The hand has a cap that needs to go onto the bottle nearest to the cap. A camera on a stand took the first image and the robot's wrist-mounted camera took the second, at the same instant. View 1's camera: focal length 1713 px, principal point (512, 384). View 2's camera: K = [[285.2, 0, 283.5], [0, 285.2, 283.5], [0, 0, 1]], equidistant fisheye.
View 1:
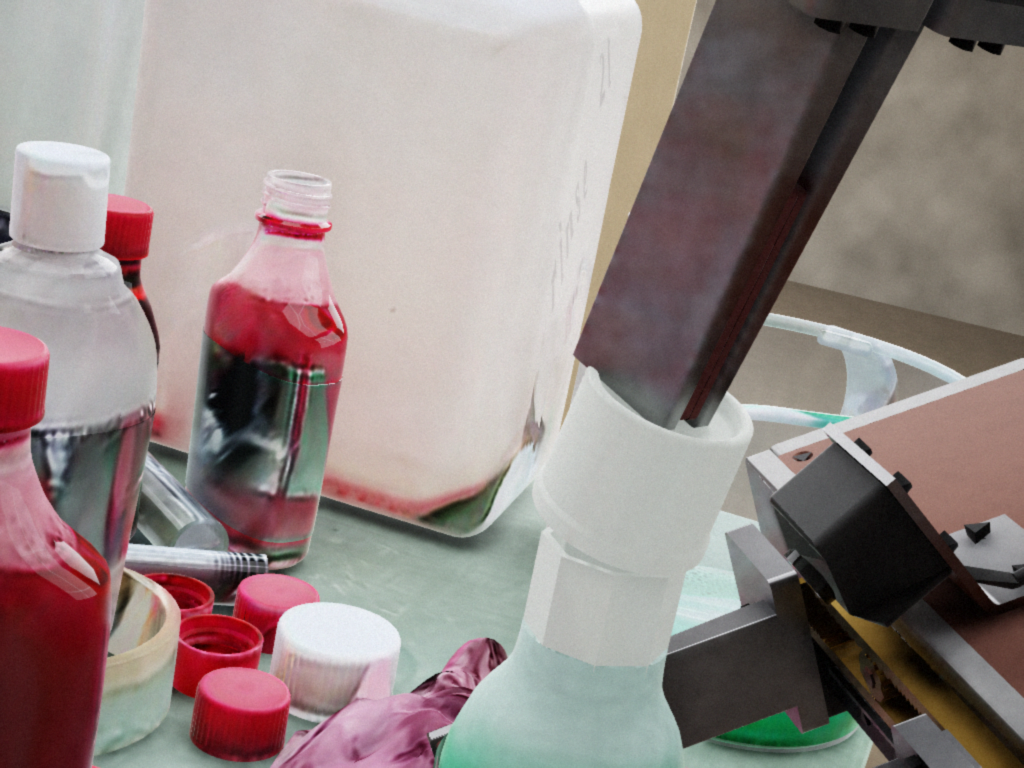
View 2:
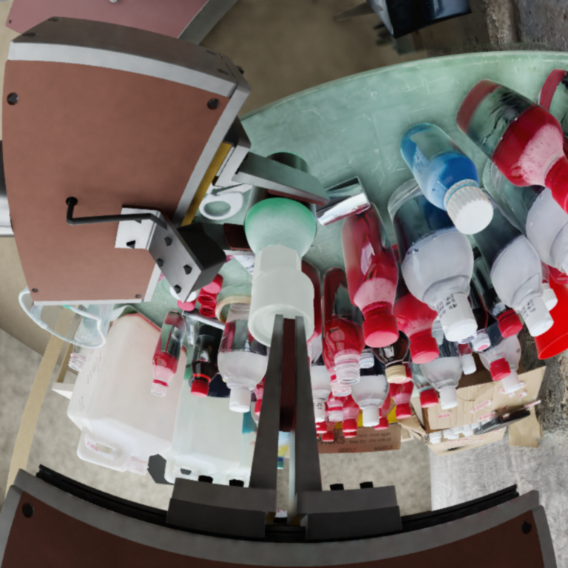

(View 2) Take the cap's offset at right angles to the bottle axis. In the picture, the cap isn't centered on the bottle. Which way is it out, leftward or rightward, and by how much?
Rightward, 3 mm
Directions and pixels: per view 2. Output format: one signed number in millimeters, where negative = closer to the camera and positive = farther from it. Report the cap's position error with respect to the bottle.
-2
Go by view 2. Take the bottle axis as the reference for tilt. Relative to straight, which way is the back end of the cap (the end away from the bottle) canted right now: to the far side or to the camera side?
Camera side
